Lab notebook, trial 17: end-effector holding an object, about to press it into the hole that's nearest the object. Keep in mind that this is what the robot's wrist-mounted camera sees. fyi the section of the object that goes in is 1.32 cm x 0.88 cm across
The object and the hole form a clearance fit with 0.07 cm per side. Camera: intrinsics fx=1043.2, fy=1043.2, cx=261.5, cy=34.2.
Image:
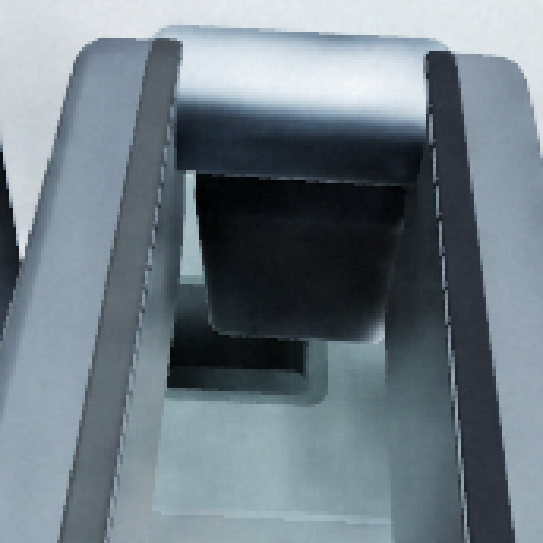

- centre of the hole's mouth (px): (228, 336)
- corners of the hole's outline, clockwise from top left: (152, 282), (313, 289), (311, 395), (136, 387)
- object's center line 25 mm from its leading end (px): (305, 69)
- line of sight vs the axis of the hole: 30°
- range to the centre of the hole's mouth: 9.4 cm
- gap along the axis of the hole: 13 mm
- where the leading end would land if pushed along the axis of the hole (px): (296, 378)

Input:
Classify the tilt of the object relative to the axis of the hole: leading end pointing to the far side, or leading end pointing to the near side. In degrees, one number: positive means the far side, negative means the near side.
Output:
2

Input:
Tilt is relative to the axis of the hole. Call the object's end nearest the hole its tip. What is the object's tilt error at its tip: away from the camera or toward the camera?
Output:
The tip is off by 2° away from the camera.

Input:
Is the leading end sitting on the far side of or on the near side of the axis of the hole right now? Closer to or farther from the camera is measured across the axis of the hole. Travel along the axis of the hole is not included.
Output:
near side

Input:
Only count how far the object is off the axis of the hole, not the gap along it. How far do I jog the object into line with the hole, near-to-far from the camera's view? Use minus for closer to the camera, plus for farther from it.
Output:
+4 mm

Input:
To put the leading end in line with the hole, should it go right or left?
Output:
left

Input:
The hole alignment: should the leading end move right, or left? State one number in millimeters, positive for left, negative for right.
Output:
6
